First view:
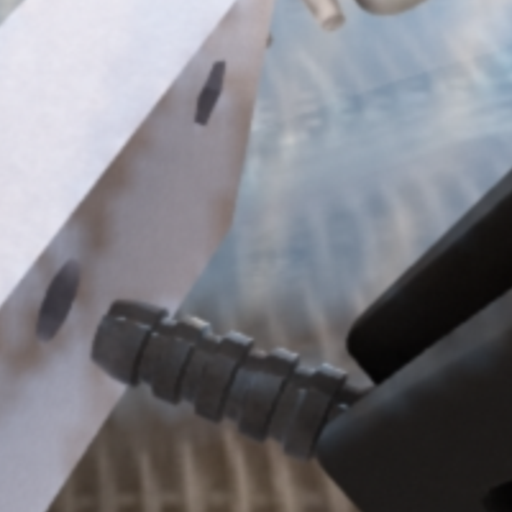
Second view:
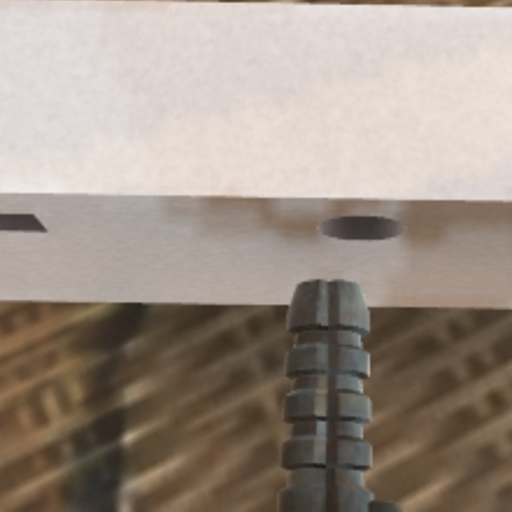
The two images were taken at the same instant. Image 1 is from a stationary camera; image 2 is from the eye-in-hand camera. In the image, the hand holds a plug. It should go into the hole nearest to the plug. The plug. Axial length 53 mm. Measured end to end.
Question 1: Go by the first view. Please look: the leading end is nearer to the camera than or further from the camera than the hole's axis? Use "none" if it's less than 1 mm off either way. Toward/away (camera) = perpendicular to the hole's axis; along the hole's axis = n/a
Nearer
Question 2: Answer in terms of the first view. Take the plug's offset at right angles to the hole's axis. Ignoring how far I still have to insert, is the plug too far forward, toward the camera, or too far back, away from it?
It's too far forward.
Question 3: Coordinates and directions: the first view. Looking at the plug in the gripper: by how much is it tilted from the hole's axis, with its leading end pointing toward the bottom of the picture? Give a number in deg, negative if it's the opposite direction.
1
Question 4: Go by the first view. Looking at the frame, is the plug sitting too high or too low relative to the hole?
Too low
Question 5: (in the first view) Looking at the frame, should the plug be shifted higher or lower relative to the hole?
Higher
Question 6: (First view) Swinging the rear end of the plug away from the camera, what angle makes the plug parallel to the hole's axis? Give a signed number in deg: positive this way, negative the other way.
0
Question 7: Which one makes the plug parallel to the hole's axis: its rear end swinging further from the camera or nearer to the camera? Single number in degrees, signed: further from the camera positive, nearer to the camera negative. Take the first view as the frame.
0
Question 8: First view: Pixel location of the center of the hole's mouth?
(58, 301)
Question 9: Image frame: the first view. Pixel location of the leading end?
(104, 330)
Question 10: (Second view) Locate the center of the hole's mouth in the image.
(361, 228)
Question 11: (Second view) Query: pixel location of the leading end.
(328, 284)
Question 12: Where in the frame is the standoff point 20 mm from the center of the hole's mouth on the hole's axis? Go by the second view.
(360, 409)
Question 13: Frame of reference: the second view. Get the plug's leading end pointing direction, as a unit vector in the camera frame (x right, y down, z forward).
[0.01, -0.91, 0.41]
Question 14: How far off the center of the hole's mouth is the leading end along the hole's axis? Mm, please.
7.2 mm
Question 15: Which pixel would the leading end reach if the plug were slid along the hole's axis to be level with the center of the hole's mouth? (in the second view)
(330, 221)
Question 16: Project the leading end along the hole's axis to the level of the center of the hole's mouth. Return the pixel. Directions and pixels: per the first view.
(43, 305)
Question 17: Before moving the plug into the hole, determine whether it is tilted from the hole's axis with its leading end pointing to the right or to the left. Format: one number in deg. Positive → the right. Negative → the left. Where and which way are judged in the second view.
0
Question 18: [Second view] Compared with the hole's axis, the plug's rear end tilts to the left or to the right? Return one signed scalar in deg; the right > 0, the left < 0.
0
